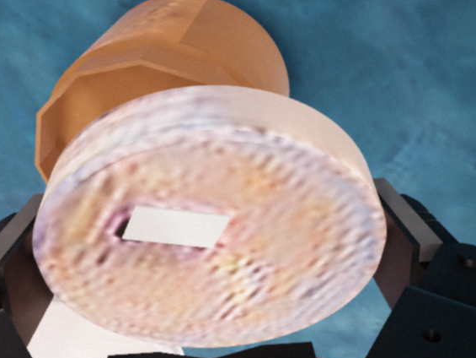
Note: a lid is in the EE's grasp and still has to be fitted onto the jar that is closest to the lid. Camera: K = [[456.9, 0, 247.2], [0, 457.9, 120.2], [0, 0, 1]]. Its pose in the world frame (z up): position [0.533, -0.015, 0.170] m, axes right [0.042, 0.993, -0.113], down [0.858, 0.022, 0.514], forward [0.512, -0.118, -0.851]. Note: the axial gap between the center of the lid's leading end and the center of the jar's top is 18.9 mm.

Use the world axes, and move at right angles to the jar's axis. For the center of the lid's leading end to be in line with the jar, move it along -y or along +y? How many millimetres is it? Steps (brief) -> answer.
Move right ≈ -20.3 mm, along [0.37, 0.93, 0.00]
Move to the far side ≈ 10.2 mm, along [0.93, -0.37, 0.00]
y: -20.3 × 0.93 + 10.2 × -0.37 = -22.7 mm
=> 22.7 mm -y
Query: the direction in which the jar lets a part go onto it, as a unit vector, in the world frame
[0.00, 0.00, -1.00]
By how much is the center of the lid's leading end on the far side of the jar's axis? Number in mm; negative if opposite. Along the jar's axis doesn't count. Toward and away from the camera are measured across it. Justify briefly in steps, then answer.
Leading end at (214, 215), jar at (153, 174)
Gap along the axis ≈ 18.9 mm
Pushed straight on, it lands at (225, 172)
Its miss has a component of 25.9 px to the near side
Scale that way ≈ 2.54 px/mm
Offset = 25.9 / 2.54 = 10.2 mm
=> -10.2
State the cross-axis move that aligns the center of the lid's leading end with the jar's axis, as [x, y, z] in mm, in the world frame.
[1.9, -22.6, 0.0]
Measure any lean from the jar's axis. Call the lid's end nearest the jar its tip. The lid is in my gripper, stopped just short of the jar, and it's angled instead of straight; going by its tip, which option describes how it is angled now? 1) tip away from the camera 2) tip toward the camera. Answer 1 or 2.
2
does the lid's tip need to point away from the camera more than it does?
yes
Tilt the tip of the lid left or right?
Right
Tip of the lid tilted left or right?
Left
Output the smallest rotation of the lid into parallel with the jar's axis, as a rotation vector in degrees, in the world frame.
[10, -7, 0]
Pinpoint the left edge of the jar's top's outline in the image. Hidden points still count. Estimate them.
(32, 132)
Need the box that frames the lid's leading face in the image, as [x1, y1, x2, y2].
[49, 84, 371, 302]
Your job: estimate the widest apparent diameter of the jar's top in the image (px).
250
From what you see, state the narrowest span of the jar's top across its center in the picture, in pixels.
188
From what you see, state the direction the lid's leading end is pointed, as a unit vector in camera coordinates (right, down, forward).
[-0.07, -0.61, 0.79]
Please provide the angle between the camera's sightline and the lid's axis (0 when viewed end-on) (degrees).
49
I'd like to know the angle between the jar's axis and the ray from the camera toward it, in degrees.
42
